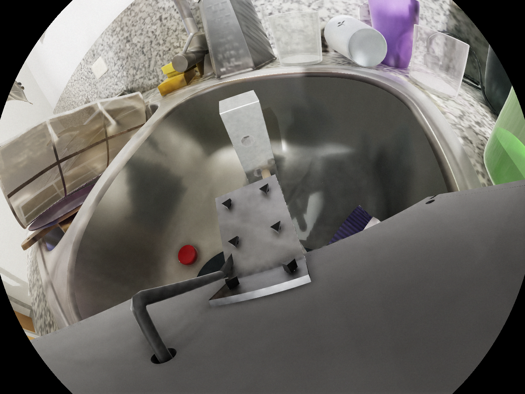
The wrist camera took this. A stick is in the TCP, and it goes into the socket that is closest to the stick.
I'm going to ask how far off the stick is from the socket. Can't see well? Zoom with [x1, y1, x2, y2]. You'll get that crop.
[220, 130, 320, 230]
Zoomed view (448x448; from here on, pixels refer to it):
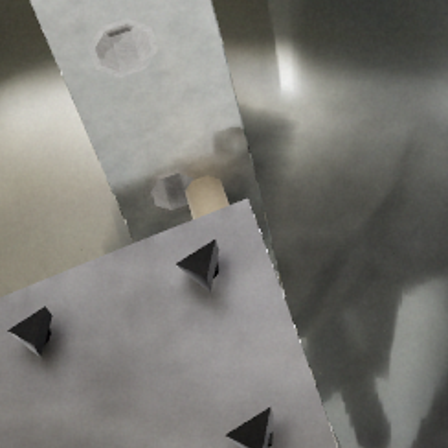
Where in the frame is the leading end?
(204, 190)
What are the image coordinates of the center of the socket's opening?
(174, 192)
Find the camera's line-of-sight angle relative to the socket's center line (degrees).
44°
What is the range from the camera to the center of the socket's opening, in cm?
23.0 cm
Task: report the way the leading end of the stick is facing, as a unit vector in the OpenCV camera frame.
[-0.20, -0.75, 0.63]
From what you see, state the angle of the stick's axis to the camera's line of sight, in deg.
44°
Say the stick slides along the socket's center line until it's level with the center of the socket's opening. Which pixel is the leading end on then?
(203, 188)
